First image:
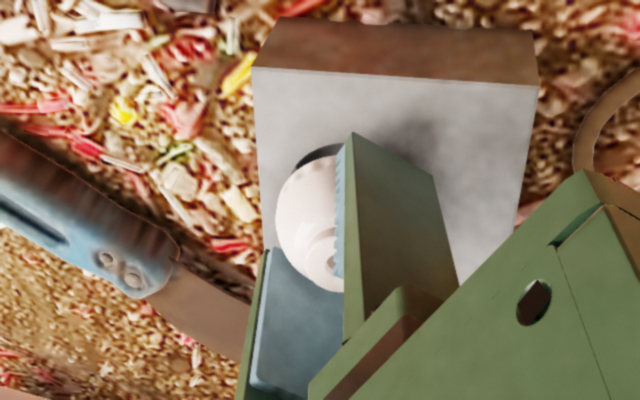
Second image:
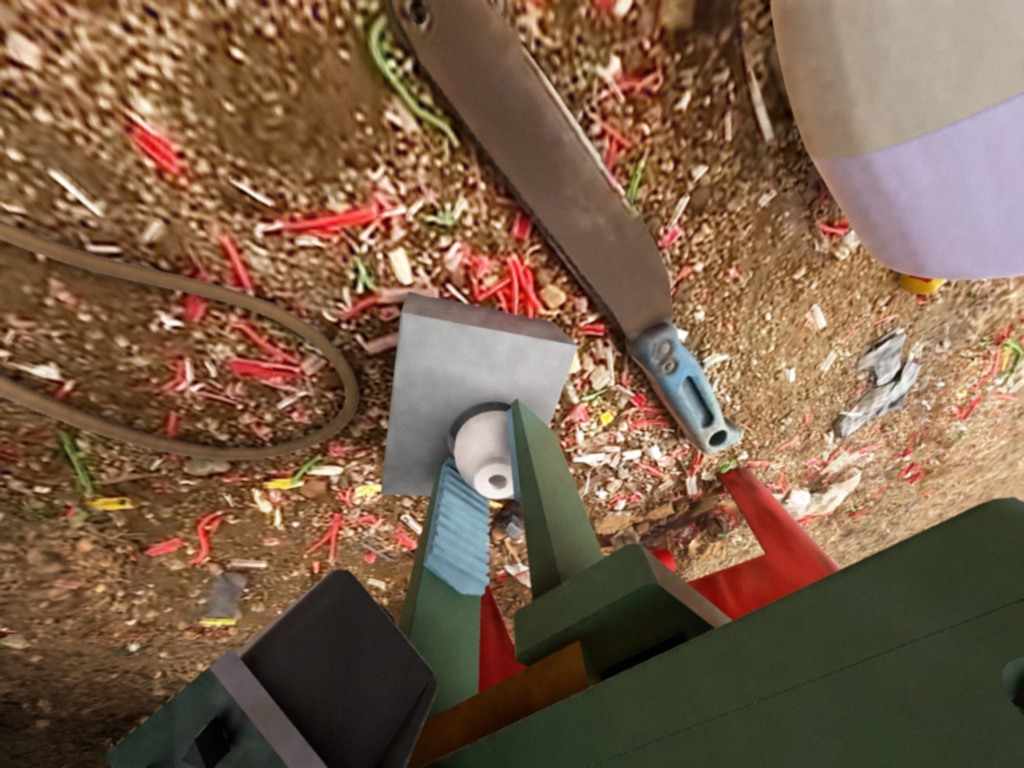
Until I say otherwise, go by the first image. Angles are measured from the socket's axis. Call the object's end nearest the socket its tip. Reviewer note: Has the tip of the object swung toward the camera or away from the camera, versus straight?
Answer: The tip has swung 2.3° away from the camera.
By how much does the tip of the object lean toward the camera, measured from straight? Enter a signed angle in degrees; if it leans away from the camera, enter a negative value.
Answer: -2.3°
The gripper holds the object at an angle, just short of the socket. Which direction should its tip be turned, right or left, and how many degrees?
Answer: Right, 7.3 degrees
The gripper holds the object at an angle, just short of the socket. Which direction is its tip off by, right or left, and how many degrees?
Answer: Left, 7.3 degrees
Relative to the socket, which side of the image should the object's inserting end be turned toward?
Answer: Right
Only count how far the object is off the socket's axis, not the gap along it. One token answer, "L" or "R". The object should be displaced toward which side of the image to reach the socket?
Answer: R
